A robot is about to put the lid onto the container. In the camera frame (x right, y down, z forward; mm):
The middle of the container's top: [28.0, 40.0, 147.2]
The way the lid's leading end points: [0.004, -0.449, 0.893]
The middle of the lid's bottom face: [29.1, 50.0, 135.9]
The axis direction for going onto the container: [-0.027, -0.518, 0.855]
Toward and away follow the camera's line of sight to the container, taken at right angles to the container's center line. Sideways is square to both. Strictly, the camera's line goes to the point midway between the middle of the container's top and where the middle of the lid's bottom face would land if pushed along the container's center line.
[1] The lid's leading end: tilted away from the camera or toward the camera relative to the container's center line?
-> Away
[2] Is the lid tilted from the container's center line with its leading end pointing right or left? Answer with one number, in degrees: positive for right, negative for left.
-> 0
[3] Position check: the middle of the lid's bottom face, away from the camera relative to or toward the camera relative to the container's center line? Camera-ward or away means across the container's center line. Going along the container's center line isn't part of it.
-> Away
